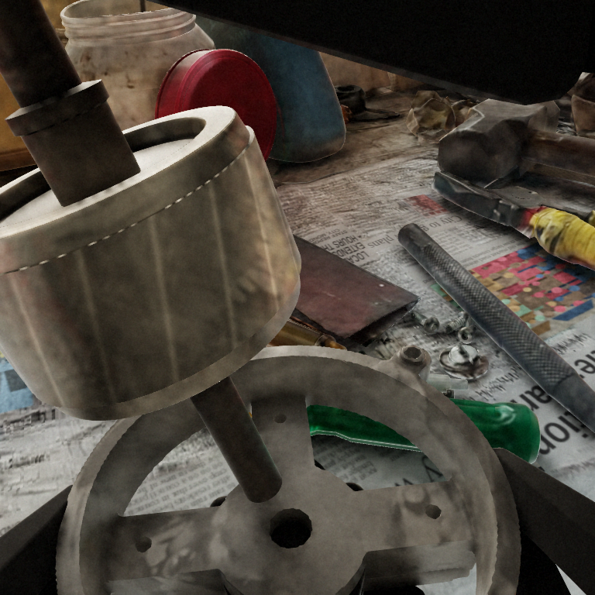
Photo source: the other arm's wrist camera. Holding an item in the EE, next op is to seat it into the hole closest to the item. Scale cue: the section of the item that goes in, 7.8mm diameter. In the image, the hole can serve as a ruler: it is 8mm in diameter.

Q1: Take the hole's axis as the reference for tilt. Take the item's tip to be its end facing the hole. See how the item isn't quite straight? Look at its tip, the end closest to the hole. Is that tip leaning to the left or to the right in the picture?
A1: Right
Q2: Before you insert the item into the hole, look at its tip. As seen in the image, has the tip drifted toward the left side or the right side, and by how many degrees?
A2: The right side, 16 degrees
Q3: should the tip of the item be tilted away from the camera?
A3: yes
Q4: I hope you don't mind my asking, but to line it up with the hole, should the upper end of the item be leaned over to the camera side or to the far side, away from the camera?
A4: Camera side
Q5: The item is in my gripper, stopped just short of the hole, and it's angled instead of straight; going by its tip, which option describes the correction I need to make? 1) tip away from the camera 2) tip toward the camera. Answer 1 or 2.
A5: 1
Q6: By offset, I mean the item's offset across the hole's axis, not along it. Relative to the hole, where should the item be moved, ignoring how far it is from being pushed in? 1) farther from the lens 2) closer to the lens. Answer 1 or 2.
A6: 2
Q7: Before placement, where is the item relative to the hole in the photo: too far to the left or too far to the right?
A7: It's too far to the left.
